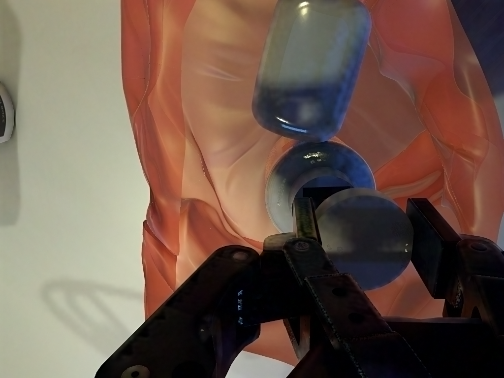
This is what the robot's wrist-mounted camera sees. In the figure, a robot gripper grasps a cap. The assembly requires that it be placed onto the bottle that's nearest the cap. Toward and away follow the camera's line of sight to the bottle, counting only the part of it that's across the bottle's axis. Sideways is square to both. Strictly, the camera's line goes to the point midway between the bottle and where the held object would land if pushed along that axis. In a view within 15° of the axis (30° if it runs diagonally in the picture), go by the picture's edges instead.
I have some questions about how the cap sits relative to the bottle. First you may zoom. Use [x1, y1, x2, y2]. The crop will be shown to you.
[270, 70, 480, 280]
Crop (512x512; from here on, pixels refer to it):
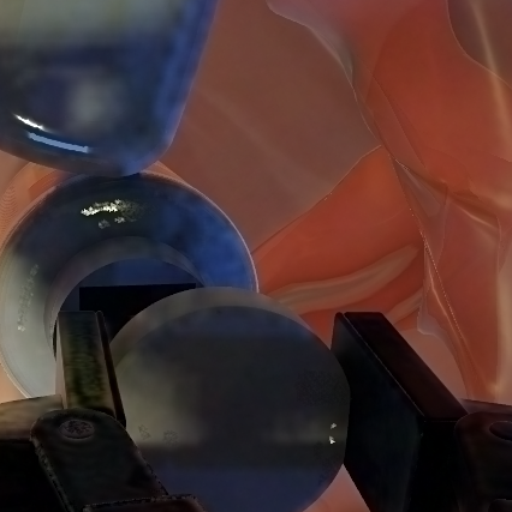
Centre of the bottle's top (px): (137,340)
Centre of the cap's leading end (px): (211,400)
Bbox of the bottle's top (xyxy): [52, 257, 223, 420]
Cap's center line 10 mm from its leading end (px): (224,425)
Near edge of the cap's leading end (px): (159,300)
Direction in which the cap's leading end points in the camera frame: [0.05, -0.28, 0.96]
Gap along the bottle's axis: 19.9 mm
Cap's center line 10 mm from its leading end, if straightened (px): (224,423)
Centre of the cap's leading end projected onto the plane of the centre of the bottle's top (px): (189,362)

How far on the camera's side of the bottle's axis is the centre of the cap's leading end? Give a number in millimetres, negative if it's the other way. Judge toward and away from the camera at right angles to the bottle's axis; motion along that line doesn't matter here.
-8.3

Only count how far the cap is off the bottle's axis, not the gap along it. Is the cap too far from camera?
Yes

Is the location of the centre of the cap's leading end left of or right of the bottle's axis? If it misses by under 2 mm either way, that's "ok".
Right

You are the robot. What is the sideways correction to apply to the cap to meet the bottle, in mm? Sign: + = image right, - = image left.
-6.4 mm

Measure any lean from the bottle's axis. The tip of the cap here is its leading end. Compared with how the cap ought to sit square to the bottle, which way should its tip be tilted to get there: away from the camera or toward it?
Away from the camera
